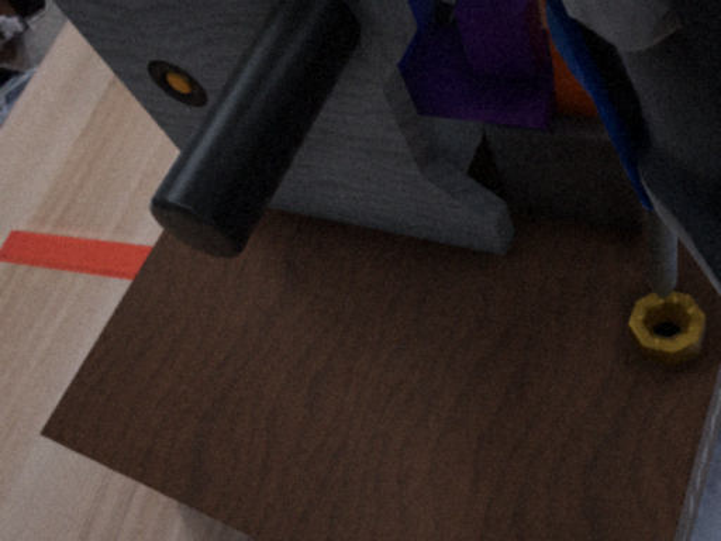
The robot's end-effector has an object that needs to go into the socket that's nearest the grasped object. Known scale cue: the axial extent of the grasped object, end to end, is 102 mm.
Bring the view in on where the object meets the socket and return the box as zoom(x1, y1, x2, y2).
zoom(571, 210, 721, 360)
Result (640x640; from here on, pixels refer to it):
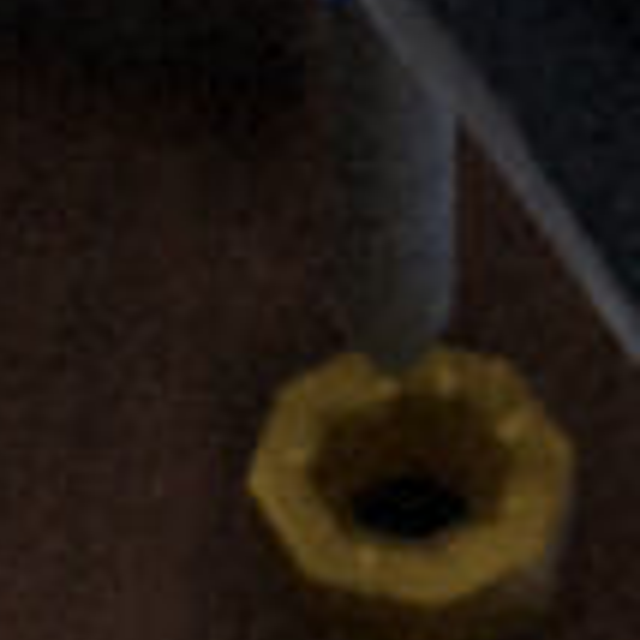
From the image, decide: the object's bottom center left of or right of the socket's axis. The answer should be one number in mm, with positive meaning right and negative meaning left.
-0.5
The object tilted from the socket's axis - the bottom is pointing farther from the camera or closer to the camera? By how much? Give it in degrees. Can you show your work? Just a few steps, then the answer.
If it were straight, the object would be seen about 28° from end-on
It's seen about 28° from end-on
Its upper end leans 28 - 28 = 0°
Answer: 0°
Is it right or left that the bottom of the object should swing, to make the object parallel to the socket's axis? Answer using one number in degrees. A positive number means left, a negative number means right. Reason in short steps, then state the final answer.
Bottom at (393, 366)
20 mm back along its center line: (389, 181)
If it were straight, that would be at (384, 181)
The difference has a component of 4.6 px right
At about 20.99 px/mm, that's 4.6 / 20.99 = 0.2 mm
Its upper end leans asin(0.2 / 20) = 1° that way, so its bottom points left
Answer: -1
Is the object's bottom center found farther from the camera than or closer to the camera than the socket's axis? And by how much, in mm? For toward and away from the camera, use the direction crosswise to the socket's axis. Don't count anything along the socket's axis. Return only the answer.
5.8 mm farther
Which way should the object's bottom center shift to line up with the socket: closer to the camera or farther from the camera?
closer
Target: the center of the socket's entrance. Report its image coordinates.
(407, 467)
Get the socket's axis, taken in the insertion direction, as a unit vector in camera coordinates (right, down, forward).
[0.34, 0.50, 0.80]
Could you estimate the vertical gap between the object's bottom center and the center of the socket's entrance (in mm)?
1.1
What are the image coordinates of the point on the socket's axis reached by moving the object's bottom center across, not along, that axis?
(406, 458)
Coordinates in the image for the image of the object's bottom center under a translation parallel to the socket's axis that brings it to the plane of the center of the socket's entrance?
(393, 375)
